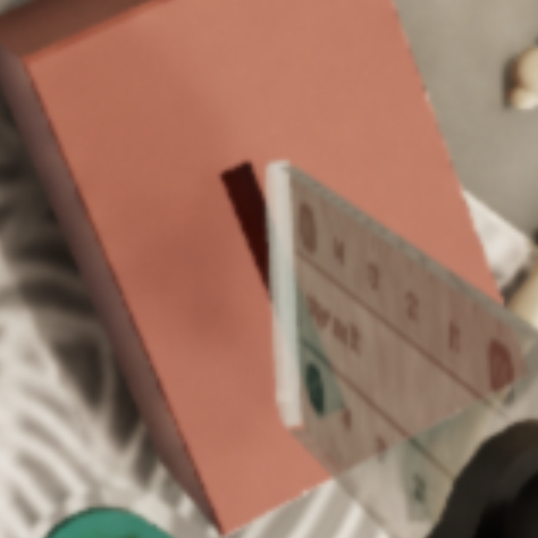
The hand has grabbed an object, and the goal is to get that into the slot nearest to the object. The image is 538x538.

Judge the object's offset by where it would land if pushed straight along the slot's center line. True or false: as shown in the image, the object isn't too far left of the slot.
False
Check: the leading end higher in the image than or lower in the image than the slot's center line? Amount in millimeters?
1.3 mm higher
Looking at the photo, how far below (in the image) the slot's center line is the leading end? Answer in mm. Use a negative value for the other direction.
-1.3
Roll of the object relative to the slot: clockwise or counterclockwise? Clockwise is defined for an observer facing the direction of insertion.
Clockwise
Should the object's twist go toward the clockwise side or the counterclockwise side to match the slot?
counterclockwise
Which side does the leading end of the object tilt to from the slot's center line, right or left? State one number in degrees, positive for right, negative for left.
+1
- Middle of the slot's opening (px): [284, 292]
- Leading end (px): [278, 288]
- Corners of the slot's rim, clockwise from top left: [219, 174], [249, 159], [346, 405], [318, 420]
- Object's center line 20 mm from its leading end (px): [338, 340]
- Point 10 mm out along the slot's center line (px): [315, 316]
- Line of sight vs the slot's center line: 25 deg
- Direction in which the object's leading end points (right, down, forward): [-0.33, -0.14, 0.93]
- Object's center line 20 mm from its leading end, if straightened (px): [343, 339]
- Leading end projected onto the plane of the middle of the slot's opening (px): [270, 282]
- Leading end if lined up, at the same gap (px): [292, 298]
